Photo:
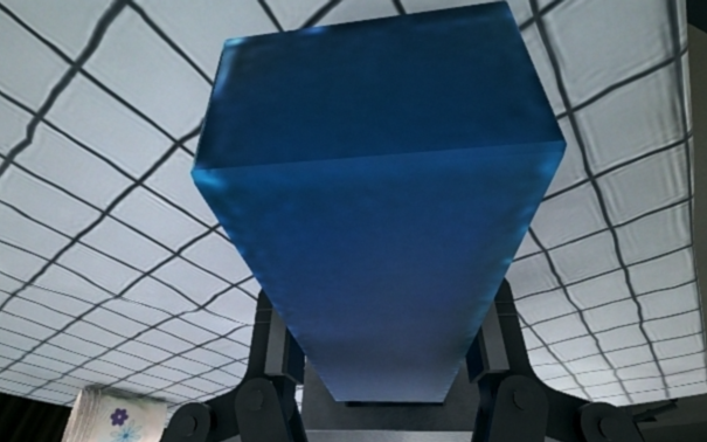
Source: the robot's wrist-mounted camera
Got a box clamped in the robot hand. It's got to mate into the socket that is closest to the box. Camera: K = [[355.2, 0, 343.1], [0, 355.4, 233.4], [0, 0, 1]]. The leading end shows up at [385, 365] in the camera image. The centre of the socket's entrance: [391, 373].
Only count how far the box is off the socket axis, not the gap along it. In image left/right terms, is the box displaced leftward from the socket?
Yes

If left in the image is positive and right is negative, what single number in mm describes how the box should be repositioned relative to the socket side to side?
-3 mm

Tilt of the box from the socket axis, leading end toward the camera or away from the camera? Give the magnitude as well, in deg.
Away, 6°

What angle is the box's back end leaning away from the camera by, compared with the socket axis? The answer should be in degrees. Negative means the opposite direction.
-6

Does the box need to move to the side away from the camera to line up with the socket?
Yes
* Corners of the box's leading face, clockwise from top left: [336, 334], [434, 332], [443, 402], [333, 401]
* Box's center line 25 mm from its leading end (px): [384, 350]
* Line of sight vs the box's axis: 15°
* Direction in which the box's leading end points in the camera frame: [0.12, 0.58, 0.80]
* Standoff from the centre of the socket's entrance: 19 mm
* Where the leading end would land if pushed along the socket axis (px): [387, 378]
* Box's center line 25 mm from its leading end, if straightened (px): [384, 345]
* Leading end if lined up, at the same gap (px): [390, 359]
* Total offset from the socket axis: 4 mm
